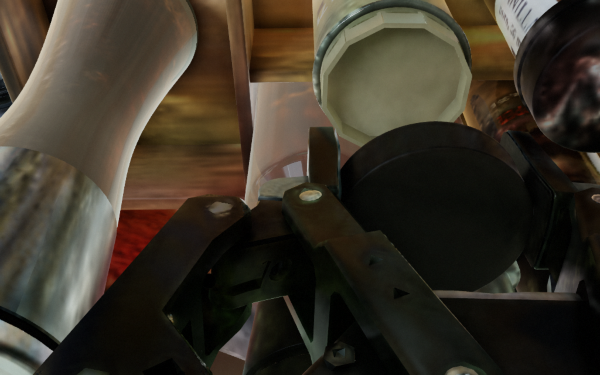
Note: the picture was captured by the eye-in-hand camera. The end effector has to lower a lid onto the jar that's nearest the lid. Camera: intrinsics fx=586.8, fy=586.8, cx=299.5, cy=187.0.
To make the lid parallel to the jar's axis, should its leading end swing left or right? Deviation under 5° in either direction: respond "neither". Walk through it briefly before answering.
Leading end at (423, 204)
10 mm back along its center line: (430, 228)
If it were straight, that would be at (429, 231)
The difference has a component of 1.2 px right
At about 4.08 px/mm, that's 1.2 / 4.08 = 0.3 mm
Its back end leans asin(0.3 / 10) = 2° that way, so its leading end points left
So: neither
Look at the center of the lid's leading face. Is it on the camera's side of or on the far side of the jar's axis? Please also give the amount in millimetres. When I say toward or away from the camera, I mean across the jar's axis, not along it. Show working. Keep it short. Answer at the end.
Leading end at (423, 204), jar at (395, 92)
Gap along the axis ≈ 34.3 mm
Pushed straight on, it lands at (405, 131)
Its miss has a component of 40.5 px away from the camera
Scale that way ≈ 2.78 px/mm
Offset = 40.5 / 2.78 = 14.6 mm
So: Far side, 14.6 mm
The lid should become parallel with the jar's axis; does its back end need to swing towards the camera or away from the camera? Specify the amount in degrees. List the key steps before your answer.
Leading end at (423, 204)
10 mm back along its center line: (430, 228)
If it were straight, that would be at (429, 231)
The difference has a component of 2.1 px towards the camera
At about 2.85 px/mm, that's 2.1 / 2.85 = 0.7 mm
Its back end leans asin(0.7 / 10) = 4° that way, so its leading end points away from the camera
So: Away, 4°
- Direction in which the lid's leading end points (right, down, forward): [0.00, -0.57, 0.82]
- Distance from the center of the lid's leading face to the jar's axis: 14.6 mm
